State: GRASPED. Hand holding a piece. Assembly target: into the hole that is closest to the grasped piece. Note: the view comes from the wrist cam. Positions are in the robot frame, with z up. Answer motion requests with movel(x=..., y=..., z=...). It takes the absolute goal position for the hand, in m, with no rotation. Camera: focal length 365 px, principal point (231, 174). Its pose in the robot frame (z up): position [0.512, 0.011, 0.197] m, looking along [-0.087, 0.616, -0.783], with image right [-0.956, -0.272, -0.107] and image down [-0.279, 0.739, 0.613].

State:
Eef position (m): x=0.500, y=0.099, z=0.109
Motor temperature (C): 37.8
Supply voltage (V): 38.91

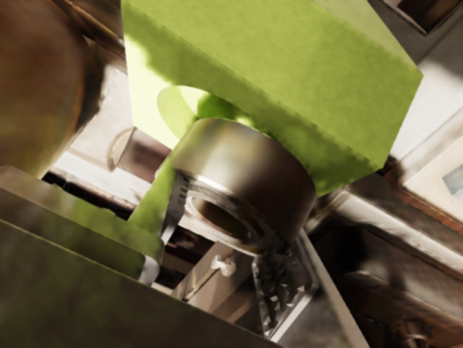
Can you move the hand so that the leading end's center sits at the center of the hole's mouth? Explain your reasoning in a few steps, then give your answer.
Now at x=0.500, y=0.099, z=0.109
Move by x=0.011, y=-0.003, z=-0.006
x: 0.500 + 0.011 = 0.511
y: 0.099 - 0.003 = 0.096
z: 0.109 - 0.006 = 0.103
Final answer: movel(x=0.511, y=0.096, z=0.103)
